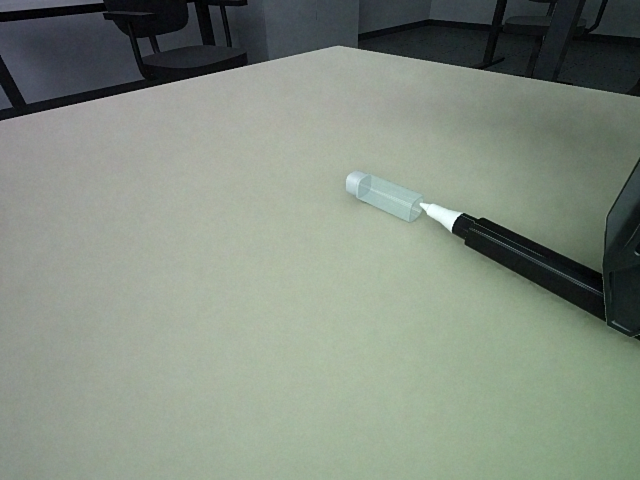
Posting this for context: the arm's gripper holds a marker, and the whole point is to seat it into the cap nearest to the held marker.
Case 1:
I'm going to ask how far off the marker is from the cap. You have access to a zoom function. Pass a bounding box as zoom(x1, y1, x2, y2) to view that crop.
zoom(370, 160, 490, 280)
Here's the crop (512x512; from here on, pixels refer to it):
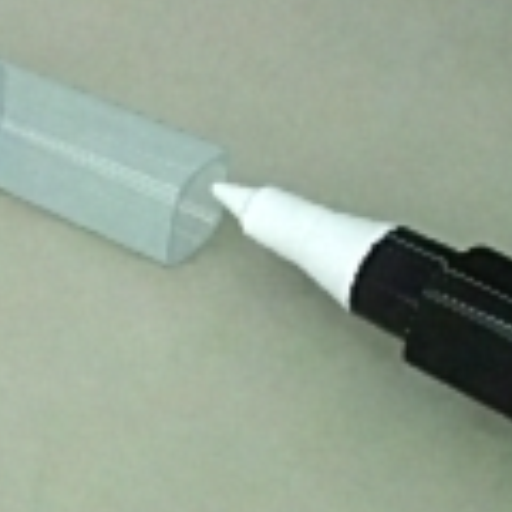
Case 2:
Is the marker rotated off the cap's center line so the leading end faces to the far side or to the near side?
Far side
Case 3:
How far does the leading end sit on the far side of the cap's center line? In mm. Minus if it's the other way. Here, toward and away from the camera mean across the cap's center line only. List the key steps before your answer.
Leading end at [212, 185], cap at [200, 208]
Gap along the axis ≈ 1.4 mm
Pushed straight in, it lands at [198, 180]
Its miss has a component of 13.2 px to the near side
Scale that way ≈ 4.17 px/mm
Offset = 13.2 / 4.17 = 3.2 mm
Final answer: -3.2
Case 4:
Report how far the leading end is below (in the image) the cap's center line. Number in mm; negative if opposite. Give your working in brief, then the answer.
Leading end at [212, 185], cap at [200, 208]
Gap along the axis ≈ 1.4 mm
Pushed straight in, it lands at [198, 180]
Its miss has a component of 25.3 px toward the top of the picture
Scale that way ≈ 11.12 px/mm
Offset = 25.3 / 11.12 = 2.3 mm
Final answer: -2.3
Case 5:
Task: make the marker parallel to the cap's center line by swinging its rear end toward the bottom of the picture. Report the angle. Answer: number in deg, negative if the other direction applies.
-4
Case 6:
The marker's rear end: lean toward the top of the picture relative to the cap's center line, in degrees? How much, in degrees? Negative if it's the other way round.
-4
